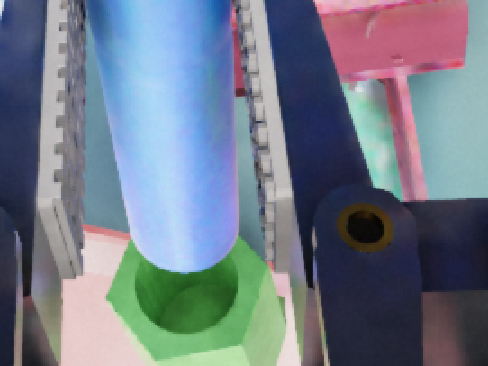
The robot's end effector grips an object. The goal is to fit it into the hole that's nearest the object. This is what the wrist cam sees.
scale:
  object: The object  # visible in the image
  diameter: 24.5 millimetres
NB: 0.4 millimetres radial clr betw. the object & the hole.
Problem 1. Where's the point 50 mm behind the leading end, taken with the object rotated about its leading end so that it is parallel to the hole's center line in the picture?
(137, 106)

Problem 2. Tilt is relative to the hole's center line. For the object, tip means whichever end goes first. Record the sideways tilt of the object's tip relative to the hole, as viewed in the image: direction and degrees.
Left, 7°

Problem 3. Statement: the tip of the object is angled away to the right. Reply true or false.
false

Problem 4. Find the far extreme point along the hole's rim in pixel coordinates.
(167, 236)

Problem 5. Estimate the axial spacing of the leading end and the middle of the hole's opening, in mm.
25 mm

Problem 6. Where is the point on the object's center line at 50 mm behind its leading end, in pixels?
(169, 94)

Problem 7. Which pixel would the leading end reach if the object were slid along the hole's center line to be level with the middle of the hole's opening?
(202, 271)

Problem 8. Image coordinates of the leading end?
(184, 226)

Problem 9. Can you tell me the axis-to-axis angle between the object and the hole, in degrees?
7 deg
